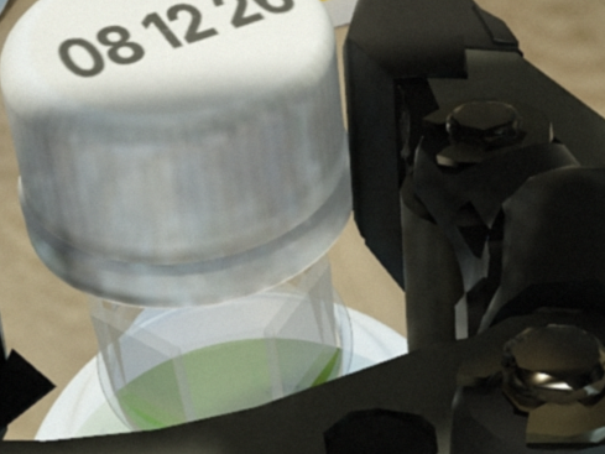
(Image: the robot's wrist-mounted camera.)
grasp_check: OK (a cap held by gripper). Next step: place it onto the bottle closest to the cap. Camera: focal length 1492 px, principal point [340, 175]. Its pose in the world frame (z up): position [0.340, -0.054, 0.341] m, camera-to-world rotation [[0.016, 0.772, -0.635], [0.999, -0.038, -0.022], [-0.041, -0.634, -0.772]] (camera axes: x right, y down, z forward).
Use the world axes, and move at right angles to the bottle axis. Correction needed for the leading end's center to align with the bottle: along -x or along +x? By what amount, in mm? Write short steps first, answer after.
Move right ≈ 0.2 mm, along [-0.19, 0.98, 0.00]
Move to the far side ≈ 1.7 mm, along [-0.98, -0.19, 0.00]
x: 0.2 × -0.19 + 1.7 × -0.98 = -1.7 mm
So: -x, 1.7 mm
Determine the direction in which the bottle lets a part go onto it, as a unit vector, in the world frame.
[0.00, 0.00, -1.00]
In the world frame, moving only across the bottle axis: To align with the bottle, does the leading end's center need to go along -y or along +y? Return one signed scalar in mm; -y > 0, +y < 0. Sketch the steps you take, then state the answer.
Move right ≈ 0.2 mm, along [-0.19, 0.98, 0.00]
Move to the far side ≈ 1.7 mm, along [-0.98, -0.19, 0.00]
y: 0.2 × 0.98 + 1.7 × -0.19 = -0.1 mm
So: 0.1
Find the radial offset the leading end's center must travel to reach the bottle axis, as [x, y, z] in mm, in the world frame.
[-1.7, -0.1, 0.0]
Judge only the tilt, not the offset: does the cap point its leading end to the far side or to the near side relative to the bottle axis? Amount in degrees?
near side, 11 degrees
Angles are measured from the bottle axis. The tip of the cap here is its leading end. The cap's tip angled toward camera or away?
toward
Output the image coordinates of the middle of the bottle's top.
[202, 249]
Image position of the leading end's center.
[193, 207]
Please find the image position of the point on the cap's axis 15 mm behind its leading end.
[173, 83]
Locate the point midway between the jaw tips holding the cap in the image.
[175, 40]
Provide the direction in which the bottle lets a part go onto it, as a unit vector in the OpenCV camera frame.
[0.04, 0.63, 0.77]
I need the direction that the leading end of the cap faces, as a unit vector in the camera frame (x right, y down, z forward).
[0.06, 0.77, 0.63]
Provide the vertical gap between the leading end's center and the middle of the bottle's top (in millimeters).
9.1 mm
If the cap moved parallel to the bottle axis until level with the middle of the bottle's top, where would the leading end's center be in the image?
[203, 261]
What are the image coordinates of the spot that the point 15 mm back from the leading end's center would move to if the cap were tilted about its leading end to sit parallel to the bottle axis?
[174, 105]
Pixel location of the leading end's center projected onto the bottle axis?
[192, 194]
